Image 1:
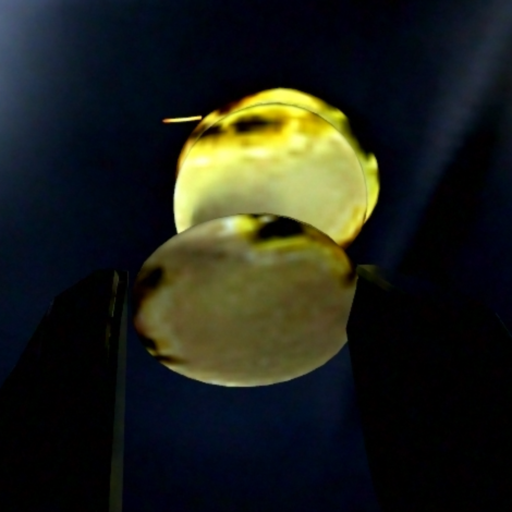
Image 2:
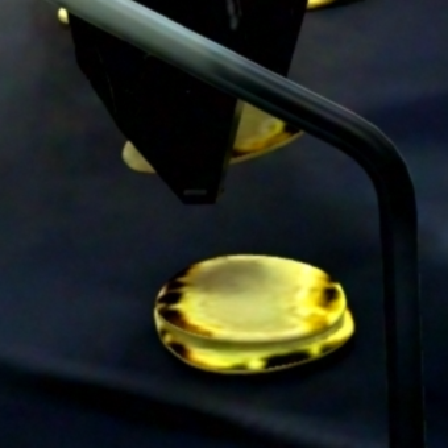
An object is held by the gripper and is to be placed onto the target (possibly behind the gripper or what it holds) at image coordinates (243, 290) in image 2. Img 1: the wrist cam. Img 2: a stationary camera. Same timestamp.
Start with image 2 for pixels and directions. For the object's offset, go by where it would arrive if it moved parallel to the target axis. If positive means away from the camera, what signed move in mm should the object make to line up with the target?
-5.5 mm
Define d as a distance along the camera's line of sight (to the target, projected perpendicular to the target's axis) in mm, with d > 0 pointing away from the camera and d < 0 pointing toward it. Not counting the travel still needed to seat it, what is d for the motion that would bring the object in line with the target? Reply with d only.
-5.5
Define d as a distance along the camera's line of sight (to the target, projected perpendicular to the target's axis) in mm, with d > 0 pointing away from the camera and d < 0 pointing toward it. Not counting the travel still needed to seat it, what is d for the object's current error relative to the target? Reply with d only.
5.5
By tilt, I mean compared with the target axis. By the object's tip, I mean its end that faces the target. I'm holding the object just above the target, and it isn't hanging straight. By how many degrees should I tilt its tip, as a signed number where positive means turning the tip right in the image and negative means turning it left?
-11°
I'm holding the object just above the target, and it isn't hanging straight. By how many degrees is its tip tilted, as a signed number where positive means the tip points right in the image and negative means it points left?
11°
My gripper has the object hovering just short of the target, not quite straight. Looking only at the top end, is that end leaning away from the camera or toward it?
Away from the camera.
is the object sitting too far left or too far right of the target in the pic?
too far left
